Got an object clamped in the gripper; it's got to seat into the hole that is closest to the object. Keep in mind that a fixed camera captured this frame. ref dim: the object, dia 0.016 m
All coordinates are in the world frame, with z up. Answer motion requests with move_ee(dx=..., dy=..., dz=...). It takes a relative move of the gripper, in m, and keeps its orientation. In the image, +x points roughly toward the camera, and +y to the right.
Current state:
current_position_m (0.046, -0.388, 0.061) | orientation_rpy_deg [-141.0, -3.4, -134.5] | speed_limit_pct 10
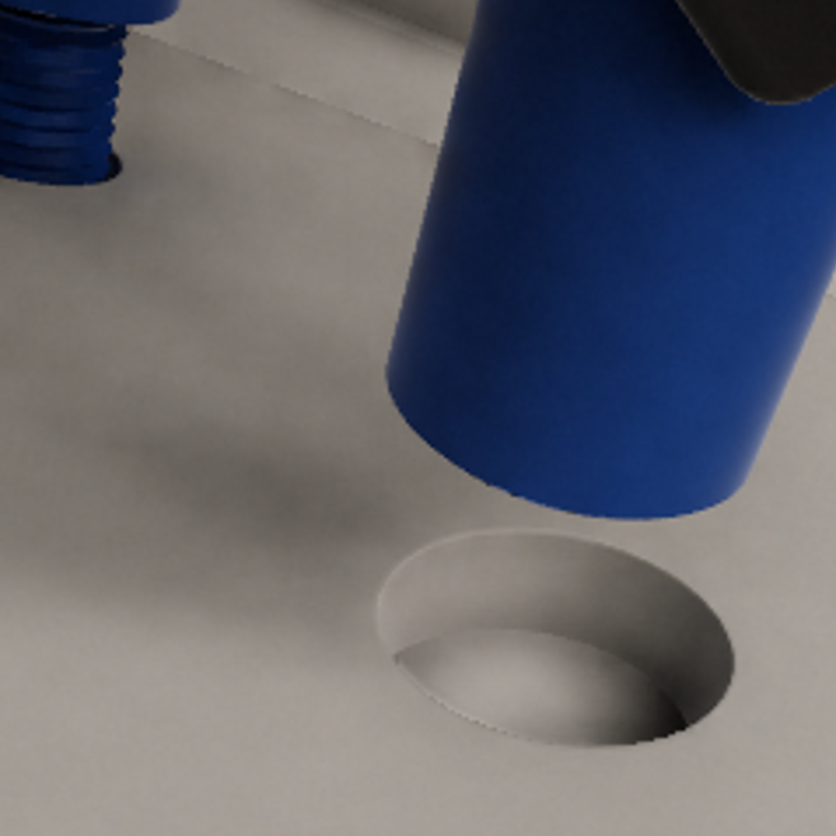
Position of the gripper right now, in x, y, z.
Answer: (0.046, -0.388, 0.061)

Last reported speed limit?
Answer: 10%

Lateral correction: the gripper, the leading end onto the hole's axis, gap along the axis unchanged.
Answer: move_ee(dx=-0.002, dy=0.002, dz=0.000)
